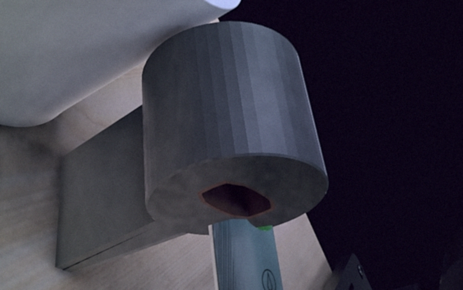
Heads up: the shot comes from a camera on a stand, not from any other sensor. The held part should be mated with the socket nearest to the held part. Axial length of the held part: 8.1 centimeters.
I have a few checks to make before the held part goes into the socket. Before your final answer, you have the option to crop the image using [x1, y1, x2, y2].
[140, 90, 340, 290]
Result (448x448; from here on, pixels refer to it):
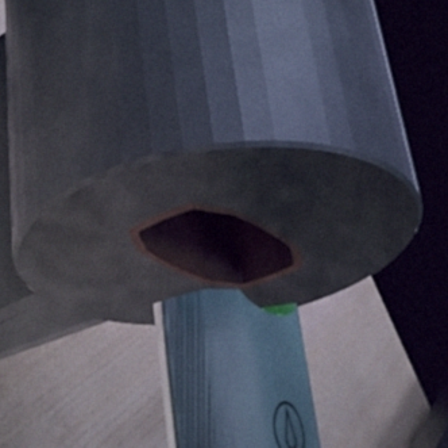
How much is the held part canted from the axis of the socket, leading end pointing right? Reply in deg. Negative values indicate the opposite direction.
0
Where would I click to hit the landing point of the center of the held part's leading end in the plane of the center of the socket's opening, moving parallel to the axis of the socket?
(220, 239)
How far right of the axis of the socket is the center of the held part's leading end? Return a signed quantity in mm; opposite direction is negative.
0.2
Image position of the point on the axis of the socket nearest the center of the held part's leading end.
(228, 315)
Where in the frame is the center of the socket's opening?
(219, 249)
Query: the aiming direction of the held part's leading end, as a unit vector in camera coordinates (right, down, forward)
[-0.13, -0.92, 0.36]
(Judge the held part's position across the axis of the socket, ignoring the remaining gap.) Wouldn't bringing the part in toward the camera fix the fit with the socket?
No
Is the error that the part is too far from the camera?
No
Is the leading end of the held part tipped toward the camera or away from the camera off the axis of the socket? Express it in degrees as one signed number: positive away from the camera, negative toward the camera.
-10
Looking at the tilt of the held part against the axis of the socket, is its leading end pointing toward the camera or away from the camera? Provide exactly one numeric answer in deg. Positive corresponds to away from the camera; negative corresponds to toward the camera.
-10
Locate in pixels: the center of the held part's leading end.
(229, 307)
